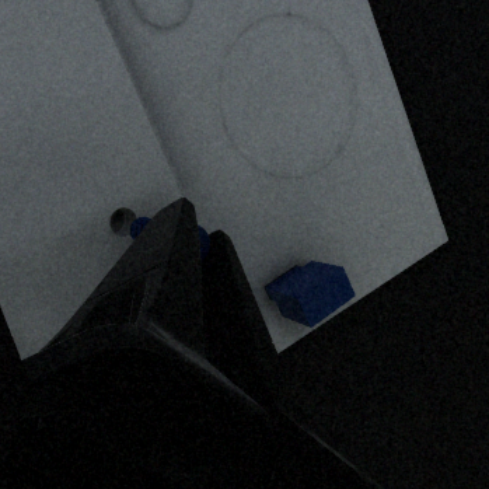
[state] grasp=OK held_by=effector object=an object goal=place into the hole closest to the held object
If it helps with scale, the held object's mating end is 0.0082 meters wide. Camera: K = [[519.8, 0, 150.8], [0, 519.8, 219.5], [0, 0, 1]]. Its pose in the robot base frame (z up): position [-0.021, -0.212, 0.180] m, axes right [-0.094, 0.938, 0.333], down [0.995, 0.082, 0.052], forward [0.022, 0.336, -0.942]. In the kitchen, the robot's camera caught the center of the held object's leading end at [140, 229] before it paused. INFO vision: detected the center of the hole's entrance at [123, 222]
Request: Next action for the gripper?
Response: Tilt the object's tail end 4 degrees up in the image and 13 degrees closer to the camera, pivoting on its leading end. Shift the object 1.1 mm up in the image and 4.6 mm closer to the camera. Then guide it straight in.
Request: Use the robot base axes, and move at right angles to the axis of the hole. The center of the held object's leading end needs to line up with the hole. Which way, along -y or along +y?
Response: -y
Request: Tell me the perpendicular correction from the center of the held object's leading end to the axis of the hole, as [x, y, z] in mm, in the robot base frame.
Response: [-1.6, -4.4, 0.0]
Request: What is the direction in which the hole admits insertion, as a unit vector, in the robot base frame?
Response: [0.00, 0.00, -1.00]
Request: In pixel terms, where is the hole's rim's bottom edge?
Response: [121, 235]
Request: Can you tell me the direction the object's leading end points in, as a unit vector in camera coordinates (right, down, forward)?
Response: [-0.51, -0.16, 0.84]
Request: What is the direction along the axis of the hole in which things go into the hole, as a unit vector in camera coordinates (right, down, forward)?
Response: [-0.33, -0.05, 0.94]
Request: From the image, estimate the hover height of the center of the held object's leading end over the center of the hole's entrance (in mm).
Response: 4.5
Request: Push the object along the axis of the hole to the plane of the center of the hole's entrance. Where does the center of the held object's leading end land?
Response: [136, 228]
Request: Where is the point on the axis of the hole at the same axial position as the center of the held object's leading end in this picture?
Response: [127, 222]
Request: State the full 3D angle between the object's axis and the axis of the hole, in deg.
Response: 13
